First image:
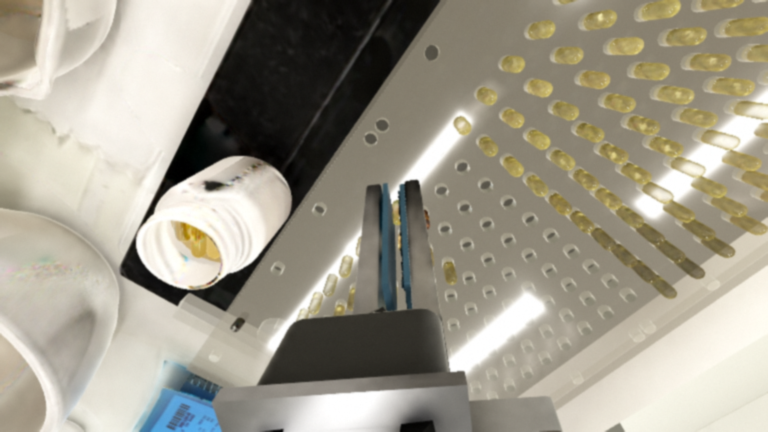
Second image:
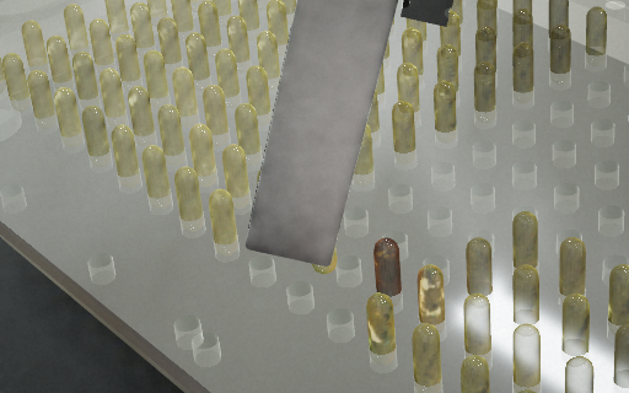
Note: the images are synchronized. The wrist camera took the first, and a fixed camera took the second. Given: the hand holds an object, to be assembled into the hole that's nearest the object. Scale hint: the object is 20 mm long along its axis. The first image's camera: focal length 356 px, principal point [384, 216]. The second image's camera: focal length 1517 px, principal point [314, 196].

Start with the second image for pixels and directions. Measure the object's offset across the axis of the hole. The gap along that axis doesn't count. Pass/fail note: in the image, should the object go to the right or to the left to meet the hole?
To the right
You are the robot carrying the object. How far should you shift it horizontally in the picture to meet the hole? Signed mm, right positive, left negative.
+2.3 mm
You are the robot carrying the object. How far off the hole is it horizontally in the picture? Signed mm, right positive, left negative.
-2.3 mm
